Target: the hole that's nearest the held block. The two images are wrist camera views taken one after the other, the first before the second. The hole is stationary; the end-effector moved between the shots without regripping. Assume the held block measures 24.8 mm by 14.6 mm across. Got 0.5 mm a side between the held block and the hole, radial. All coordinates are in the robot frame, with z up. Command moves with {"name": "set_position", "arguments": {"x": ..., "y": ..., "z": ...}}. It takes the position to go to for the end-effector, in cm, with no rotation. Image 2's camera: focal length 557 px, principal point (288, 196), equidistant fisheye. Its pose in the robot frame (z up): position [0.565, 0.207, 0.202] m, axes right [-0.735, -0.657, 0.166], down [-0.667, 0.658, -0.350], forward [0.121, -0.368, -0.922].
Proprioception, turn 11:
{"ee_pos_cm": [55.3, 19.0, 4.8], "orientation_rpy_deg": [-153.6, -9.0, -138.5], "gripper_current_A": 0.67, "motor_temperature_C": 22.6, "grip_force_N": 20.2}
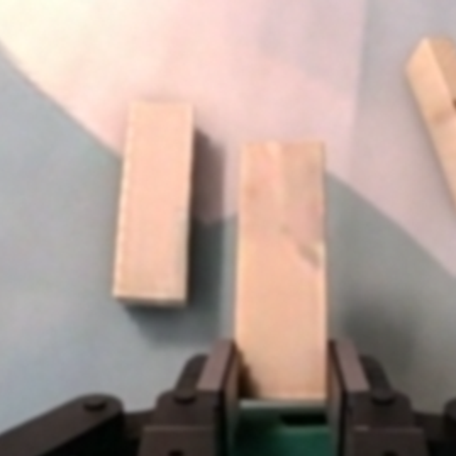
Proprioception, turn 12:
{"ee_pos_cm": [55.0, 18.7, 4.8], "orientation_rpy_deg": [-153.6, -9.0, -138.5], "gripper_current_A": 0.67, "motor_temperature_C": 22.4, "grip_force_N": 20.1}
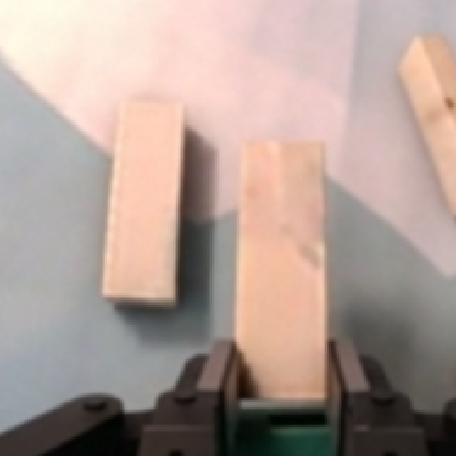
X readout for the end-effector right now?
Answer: 55.0 cm
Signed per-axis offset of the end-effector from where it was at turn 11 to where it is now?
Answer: [-0.3, -0.3, 0.0]
